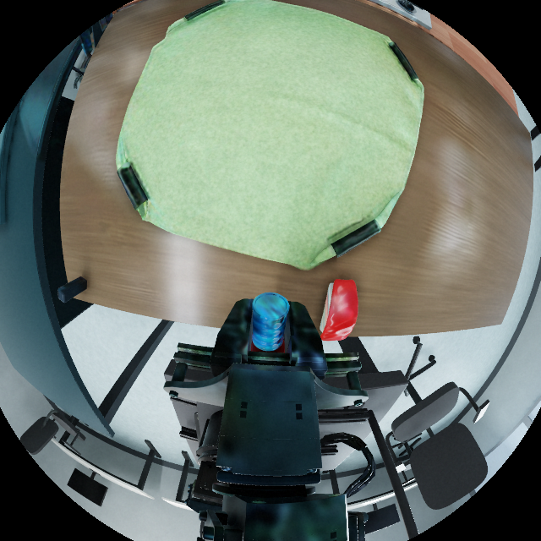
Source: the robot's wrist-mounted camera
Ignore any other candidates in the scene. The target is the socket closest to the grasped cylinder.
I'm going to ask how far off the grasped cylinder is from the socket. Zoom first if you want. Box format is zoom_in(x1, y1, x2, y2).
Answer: zoom_in(200, 270, 310, 380)
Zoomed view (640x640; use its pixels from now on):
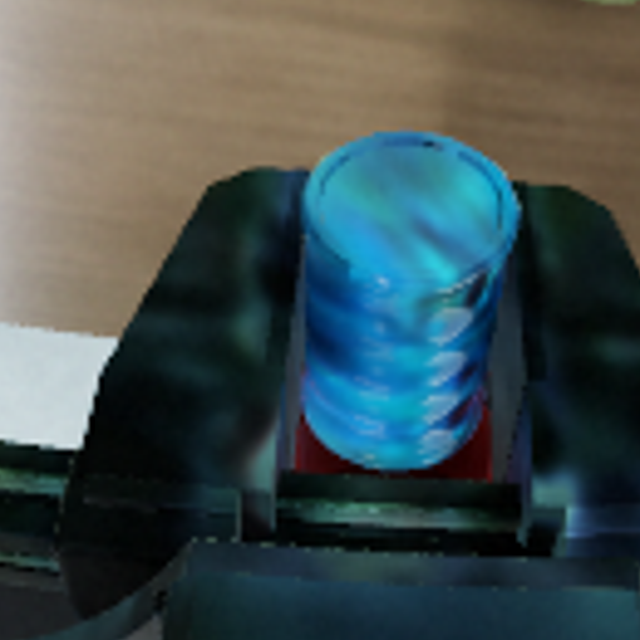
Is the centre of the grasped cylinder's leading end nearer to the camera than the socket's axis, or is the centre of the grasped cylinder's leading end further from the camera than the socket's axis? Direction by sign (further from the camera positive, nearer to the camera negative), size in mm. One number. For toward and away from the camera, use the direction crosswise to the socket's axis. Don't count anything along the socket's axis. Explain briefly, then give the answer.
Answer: Leading end at (392, 397), socket at (402, 449)
Gap along the axis ≈ 1.4 mm
Pushed straight in, it lands at (392, 403)
Its miss has a component of 44.4 px further from the camera
Scale that way ≈ 6.56 px/mm
Offset = 44.4 / 6.56 = 6.8 mm
Answer: 6.8
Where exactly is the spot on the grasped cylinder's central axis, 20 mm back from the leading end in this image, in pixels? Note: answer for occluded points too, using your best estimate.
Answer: (402, 294)
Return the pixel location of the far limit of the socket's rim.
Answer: (411, 369)
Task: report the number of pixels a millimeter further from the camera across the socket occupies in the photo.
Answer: 6.7
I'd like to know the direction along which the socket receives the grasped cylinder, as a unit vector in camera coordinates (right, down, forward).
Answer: [-0.07, 0.82, 0.57]
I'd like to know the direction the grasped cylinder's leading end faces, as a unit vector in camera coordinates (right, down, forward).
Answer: [-0.06, 0.81, 0.59]
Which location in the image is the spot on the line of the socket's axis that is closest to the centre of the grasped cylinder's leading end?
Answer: (403, 443)
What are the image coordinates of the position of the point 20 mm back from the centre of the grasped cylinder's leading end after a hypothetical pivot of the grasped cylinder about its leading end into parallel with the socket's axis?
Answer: (403, 292)
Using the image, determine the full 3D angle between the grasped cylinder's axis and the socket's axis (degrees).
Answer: 1
